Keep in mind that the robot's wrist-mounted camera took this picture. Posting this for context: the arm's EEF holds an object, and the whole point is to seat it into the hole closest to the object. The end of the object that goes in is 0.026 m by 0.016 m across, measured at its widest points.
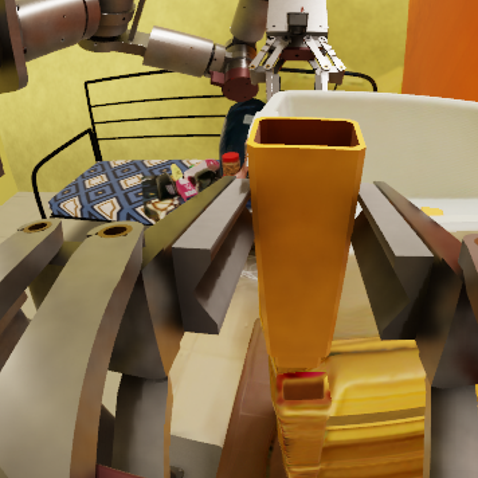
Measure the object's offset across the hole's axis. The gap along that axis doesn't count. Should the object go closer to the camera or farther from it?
Closer

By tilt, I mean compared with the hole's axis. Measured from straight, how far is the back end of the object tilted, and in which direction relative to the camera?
7°, toward the camera

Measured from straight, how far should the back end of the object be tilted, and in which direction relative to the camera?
7°, away from the camera

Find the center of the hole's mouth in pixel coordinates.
(303, 388)

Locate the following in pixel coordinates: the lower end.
(297, 355)

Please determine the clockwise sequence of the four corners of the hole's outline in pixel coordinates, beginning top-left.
(282, 378), (323, 377), (325, 399), (282, 400)

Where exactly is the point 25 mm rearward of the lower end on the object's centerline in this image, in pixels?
(298, 335)

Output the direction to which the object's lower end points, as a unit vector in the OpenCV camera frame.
[-0.04, 0.75, 0.66]

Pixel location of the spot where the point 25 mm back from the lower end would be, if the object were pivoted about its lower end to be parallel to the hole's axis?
(297, 330)

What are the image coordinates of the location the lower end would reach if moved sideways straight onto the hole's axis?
(303, 365)

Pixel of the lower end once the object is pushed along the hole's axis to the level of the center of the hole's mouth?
(298, 380)
